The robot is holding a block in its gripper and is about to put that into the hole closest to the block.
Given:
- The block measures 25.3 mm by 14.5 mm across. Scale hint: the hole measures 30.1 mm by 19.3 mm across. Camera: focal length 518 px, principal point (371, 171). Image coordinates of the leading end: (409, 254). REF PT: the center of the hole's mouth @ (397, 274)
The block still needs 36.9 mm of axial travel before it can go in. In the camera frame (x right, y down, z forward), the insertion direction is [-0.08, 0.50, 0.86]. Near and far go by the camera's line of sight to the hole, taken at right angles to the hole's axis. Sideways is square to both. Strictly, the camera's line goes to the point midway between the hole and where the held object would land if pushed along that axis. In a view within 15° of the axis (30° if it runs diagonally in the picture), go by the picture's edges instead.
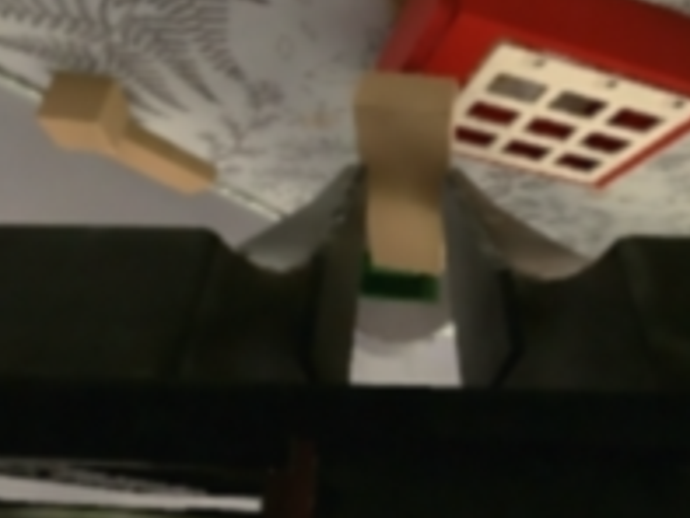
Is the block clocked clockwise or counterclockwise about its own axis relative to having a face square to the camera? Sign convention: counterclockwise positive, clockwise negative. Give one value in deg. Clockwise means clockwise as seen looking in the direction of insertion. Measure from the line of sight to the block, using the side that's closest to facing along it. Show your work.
Across its leading end, its midline runs from (375, 249) to (444, 259)
Square to the camera, that would run from (374, 254) to (444, 253)
So it's rolled about 11° clockwise
=> -11

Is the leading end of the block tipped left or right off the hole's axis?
Right

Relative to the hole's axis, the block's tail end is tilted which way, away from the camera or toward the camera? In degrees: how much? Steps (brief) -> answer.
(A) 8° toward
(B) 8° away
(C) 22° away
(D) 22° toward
Leading end at (409, 254)
50 mm back along its center line: (407, 158)
If it were straight, that would be at (436, 189)
The difference has a component of 21.9 px away from the camera
At about 3.01 px/mm, that's 21.9 / 3.01 = 7.3 mm
Its tail end leans asin(7.3 / 50) = 8° that way, so its leading end points toward the camera
=> B

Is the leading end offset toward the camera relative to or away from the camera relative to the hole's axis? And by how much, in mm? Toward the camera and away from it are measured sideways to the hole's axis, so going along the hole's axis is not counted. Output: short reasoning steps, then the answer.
Leading end at (409, 254), hole at (397, 274)
Gap along the axis ≈ 36.9 mm
Pushed straight in, it lands at (396, 285)
Its miss has a component of 10.2 px toward the camera
Scale that way ≈ 2.25 px/mm
Offset = 10.2 / 2.25 = 4.5 mm
=> Toward, 4.5 mm

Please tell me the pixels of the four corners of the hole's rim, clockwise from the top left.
(364, 250), (432, 255), (433, 299), (361, 294)

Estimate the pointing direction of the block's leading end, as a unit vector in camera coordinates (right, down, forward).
[0.07, 0.67, 0.74]
